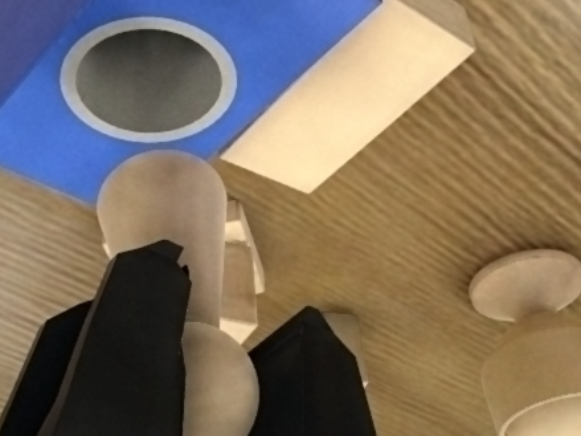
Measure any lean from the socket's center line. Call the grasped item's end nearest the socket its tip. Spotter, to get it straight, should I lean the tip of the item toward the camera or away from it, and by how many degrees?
Toward the camera, 18°
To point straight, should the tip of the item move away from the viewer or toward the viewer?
toward
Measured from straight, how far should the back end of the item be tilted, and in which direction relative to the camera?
18°, away from the camera
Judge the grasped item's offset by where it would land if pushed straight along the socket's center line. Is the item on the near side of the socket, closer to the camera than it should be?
No
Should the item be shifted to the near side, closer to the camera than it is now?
Yes
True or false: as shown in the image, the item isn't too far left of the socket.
True
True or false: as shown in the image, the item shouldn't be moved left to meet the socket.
False
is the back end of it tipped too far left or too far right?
right
